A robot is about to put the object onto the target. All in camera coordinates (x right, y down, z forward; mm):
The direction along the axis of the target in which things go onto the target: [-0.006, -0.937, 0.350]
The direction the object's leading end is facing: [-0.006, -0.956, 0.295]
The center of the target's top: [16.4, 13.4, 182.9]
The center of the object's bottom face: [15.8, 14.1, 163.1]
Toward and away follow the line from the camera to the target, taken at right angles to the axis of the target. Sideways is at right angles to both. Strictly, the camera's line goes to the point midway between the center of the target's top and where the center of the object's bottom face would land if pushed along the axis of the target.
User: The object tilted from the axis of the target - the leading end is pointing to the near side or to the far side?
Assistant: Near side
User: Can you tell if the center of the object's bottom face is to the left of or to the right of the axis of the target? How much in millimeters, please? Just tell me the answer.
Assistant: Right, 1.1 mm
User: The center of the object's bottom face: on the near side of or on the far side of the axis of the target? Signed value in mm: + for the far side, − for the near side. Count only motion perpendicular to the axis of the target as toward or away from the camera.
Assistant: -18.3
